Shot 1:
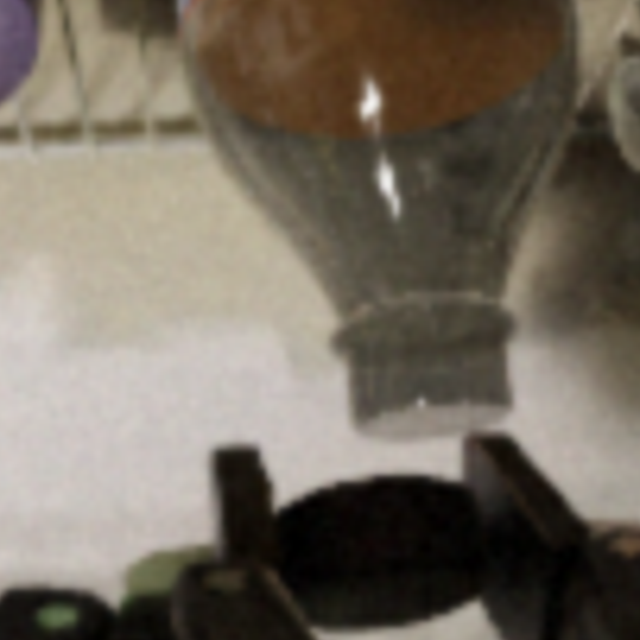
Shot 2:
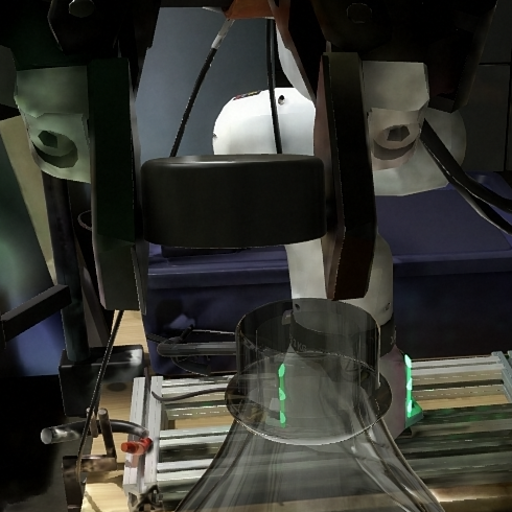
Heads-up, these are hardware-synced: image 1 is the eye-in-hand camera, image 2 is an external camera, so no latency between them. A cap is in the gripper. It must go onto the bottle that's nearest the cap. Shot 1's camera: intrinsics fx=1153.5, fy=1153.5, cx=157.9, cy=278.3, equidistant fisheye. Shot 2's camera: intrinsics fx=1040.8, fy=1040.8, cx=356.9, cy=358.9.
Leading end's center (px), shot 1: (372,517)
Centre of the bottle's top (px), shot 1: (432,424)
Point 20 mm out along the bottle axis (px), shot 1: (443,556)
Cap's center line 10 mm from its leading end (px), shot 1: (381,584)
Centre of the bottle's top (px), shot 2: (307,323)
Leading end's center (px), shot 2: (236,236)
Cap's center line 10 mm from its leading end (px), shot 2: (233,175)
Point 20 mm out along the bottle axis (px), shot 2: (304,210)
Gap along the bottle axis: 1.4 cm
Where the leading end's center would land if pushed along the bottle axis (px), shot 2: (240,316)
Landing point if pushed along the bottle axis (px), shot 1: (365,418)

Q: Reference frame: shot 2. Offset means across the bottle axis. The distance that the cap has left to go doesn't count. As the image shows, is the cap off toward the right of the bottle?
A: No

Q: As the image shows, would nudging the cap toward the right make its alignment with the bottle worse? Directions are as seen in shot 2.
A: No

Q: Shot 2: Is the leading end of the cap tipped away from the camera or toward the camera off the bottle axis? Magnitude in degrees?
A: 12.4 deg toward

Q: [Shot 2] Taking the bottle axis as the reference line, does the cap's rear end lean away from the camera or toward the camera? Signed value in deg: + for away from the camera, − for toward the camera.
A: 12.4

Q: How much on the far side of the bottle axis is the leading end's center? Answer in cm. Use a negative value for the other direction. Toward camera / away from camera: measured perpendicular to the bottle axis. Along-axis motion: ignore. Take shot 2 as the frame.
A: 0.4

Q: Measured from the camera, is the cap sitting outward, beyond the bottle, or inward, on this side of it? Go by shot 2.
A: Outward

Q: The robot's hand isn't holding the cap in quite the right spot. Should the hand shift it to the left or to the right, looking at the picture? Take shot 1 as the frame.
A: It should shift it to the right.

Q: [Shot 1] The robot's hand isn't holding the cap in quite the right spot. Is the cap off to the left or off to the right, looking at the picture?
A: It's off to the left.
